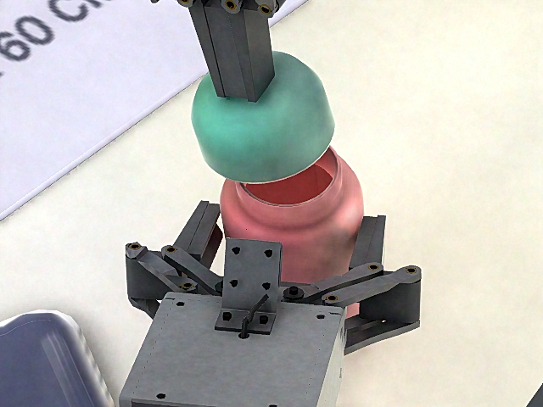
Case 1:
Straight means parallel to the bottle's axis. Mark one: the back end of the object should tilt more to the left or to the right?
right
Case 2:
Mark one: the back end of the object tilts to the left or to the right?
left
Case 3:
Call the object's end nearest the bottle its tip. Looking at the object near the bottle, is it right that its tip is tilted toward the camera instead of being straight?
Yes
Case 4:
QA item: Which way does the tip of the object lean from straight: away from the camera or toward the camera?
The tip leans 5° toward the camera.
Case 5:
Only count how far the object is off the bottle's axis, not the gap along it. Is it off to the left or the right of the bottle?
left
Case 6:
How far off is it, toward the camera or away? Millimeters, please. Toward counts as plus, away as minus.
-15 mm
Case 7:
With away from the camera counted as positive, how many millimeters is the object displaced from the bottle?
15 mm
